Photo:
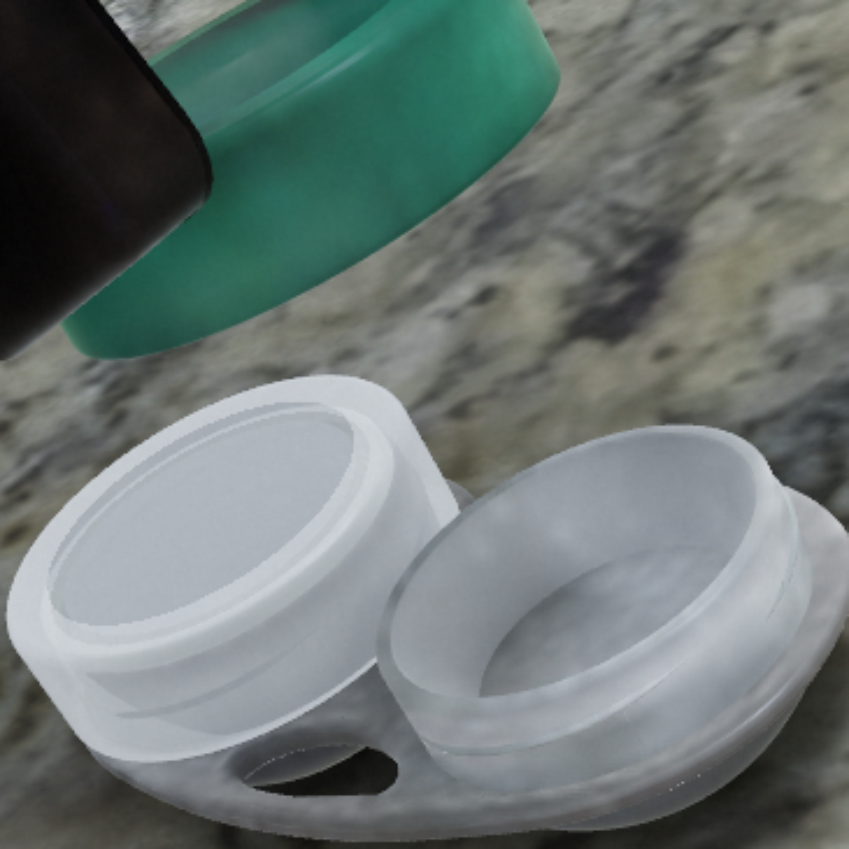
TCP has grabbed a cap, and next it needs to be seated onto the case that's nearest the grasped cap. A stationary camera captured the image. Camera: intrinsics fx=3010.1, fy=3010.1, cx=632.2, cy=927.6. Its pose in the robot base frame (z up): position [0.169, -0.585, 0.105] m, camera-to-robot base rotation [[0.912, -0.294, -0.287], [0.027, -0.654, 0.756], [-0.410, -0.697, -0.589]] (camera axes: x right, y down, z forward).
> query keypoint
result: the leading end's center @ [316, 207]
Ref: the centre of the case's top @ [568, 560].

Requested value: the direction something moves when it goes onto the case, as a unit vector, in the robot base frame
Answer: [0.00, 0.00, -1.00]
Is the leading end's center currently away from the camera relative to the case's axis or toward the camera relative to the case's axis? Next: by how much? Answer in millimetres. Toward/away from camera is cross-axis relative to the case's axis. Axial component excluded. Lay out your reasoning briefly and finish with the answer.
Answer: Leading end at [316, 207], case at [568, 560]
Gap along the axis ≈ 27.7 mm
Pushed straight on, it lands at [532, 590]
Its miss has a component of 8.6 px toward the camera
Scale that way ≈ 8.17 px/mm
Offset = 8.6 / 8.17 = 1.1 mm
Answer: Toward, 1.1 mm
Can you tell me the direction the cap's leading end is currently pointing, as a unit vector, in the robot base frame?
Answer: [0.05, -0.14, -0.99]
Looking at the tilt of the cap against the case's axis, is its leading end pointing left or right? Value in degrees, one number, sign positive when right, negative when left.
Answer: 0
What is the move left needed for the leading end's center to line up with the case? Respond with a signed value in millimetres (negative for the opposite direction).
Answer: -2.8
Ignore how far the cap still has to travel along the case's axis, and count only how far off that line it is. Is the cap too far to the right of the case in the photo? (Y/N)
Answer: N
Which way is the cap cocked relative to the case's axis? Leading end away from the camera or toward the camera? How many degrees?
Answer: Toward, 8 degrees
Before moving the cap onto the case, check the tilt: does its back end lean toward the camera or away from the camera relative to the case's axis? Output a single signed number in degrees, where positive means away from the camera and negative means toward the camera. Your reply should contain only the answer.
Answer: 8
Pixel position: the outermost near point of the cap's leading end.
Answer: [348, 271]
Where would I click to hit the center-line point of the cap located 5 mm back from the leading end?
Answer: [270, 127]
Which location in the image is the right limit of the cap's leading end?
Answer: [559, 67]
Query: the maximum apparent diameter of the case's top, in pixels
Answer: 441 px
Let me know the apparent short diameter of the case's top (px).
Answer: 217 px
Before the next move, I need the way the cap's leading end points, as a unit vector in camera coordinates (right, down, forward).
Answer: [0.45, 0.76, 0.46]
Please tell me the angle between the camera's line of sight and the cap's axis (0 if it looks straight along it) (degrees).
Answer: 77 degrees
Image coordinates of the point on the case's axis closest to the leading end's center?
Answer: [357, 176]
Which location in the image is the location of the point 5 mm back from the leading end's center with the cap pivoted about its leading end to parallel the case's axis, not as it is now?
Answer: [272, 130]
